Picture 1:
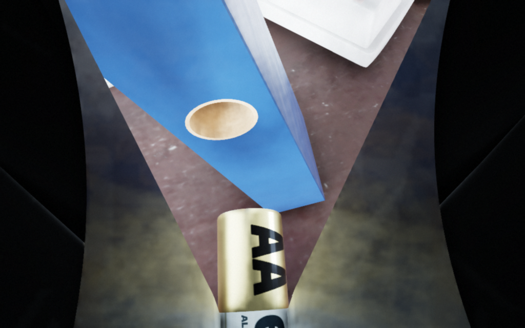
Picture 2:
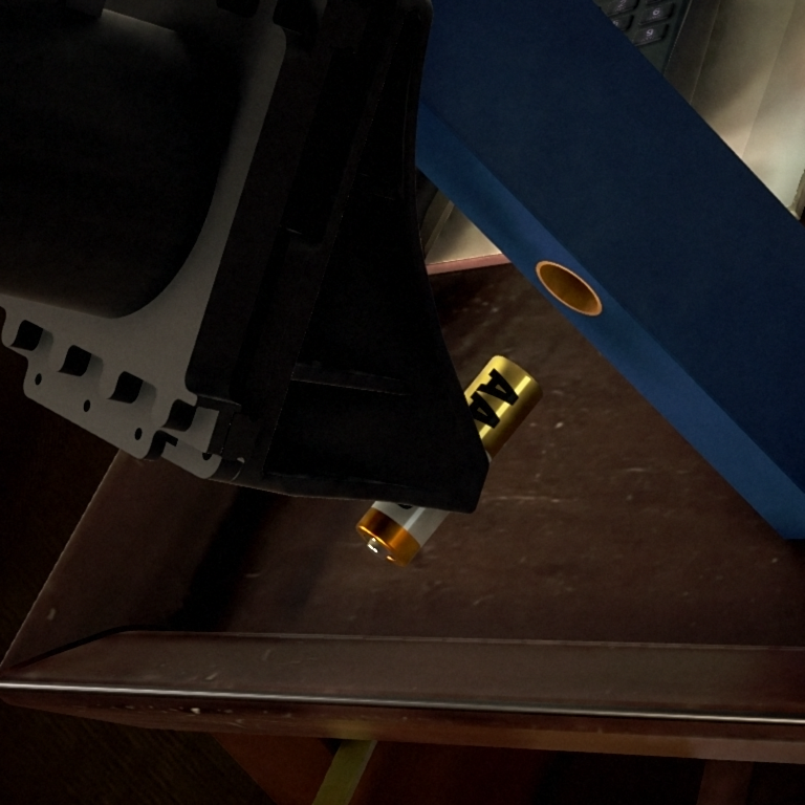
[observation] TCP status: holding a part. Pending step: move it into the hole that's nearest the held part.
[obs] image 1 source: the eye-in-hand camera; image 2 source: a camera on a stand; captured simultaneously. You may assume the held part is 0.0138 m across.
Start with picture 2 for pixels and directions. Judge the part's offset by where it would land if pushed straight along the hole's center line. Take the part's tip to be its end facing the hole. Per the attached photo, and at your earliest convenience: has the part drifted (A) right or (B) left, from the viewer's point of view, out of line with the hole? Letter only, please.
A

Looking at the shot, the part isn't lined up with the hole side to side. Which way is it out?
Right

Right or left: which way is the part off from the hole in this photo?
It's off to the right.

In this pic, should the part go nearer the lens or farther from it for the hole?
Farther

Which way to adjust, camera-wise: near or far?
Far.

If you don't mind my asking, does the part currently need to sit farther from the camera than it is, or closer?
farther

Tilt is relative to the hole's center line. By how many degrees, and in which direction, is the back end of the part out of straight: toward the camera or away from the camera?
7°, away from the camera
